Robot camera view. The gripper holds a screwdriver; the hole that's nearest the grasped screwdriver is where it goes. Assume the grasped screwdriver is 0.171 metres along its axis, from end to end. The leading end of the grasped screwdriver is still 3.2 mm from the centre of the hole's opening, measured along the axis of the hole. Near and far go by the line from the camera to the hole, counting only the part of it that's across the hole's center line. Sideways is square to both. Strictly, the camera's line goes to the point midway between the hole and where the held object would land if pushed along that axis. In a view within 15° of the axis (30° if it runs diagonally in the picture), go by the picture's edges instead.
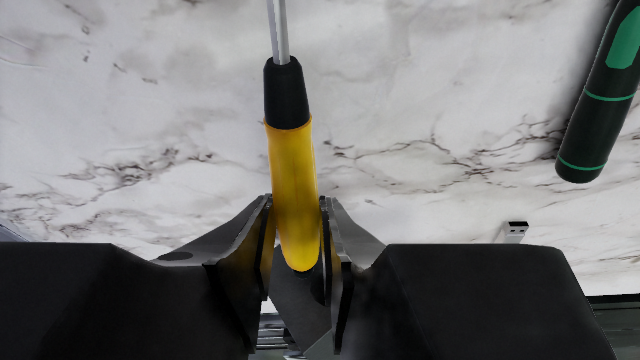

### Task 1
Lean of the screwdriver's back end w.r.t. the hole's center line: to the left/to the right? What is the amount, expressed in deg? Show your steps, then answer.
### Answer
Leading end at (303, 272)
50 mm back along its center line: (297, 216)
If it were straight, that would be at (267, 221)
The difference has a component of 28.2 px to the right
At about 2.23 px/mm, that's 28.2 / 2.23 = 12.6 mm
Its back end leans asin(12.6 / 50) = 15° that way, so its leading end points to the left
So: Right, 15°

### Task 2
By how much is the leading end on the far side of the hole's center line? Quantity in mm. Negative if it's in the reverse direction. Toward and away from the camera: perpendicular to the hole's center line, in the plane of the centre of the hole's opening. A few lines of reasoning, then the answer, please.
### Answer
Leading end at (303, 272), hole at (330, 284)
Gap along the axis ≈ 3.2 mm
Pushed straight in, it lands at (305, 274)
Its miss has a component of 23.1 px further from the camera
Scale that way ≈ 1.58 px/mm
Offset = 23.1 / 1.58 = 14.6 mm
So: 14.6

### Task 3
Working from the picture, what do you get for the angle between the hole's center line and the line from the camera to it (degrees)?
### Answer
29°

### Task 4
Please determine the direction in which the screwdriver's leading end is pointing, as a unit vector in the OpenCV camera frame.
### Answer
[0.02, 0.71, 0.70]

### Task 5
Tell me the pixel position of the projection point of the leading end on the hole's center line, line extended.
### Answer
(329, 282)

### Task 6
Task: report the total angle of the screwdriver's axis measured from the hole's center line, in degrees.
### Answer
16°
